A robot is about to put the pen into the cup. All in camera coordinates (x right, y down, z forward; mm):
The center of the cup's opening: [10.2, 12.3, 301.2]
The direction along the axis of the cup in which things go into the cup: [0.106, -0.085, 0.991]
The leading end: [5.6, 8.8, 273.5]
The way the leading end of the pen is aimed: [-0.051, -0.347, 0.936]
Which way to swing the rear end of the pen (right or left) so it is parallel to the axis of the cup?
left
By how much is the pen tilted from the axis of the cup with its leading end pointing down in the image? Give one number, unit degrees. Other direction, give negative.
-15.4
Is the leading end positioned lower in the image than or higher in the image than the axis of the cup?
higher
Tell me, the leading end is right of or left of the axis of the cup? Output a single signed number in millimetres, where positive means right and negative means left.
-2
